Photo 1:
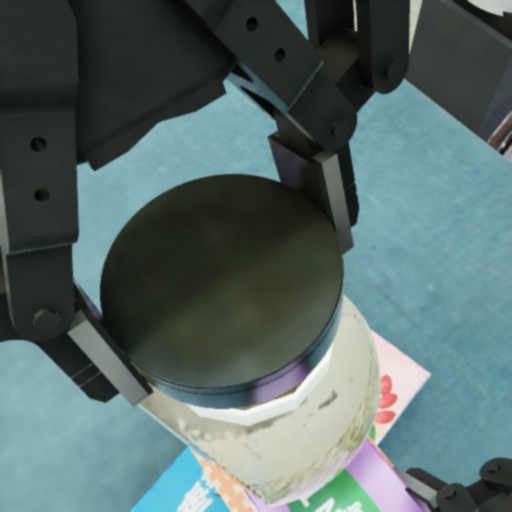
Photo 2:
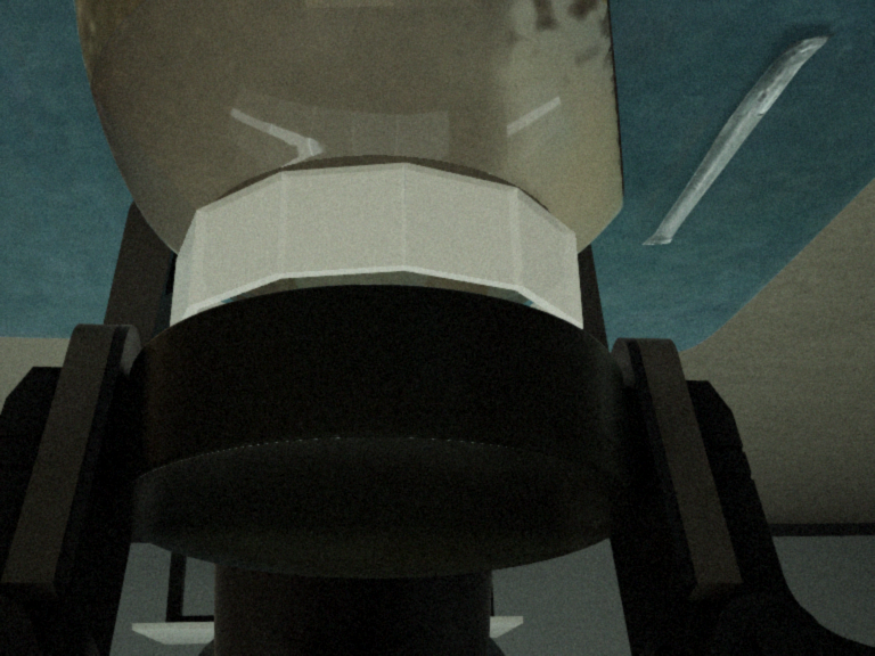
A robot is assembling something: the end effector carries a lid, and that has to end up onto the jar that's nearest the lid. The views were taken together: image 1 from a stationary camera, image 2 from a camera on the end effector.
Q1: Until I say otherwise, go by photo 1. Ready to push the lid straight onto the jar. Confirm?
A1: No. Tilt the lid's tail end 3 deg to the right and 3 deg toward the viewer, pivoting on its leading end. Move the lid 1.6 mm to the right and 3.3 mm toward the viewer. Then push it straight on.

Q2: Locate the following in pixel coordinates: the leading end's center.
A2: (229,297)

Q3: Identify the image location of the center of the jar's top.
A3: (239,316)

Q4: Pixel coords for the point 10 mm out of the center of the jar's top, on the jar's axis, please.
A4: (236,302)

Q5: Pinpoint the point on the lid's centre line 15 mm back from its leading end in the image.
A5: (220,271)

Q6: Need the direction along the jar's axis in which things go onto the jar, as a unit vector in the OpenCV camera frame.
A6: [0.06, 0.48, 0.87]

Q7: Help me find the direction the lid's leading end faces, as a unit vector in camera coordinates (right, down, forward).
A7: [0.12, 0.52, 0.84]

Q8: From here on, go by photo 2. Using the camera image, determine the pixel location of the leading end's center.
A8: (379,400)

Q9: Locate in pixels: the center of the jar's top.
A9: (379,357)

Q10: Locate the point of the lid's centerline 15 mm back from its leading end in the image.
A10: (378,509)

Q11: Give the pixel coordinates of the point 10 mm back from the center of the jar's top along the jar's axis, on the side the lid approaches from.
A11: (380,425)

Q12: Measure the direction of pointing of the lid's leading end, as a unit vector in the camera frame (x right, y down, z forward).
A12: [-0.02, -0.89, 0.45]

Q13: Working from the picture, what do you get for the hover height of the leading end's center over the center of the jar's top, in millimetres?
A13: 7.6 mm

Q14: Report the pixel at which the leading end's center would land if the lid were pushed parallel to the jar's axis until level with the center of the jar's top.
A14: (379,348)

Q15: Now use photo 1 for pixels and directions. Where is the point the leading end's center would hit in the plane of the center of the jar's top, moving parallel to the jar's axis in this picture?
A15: (231,307)
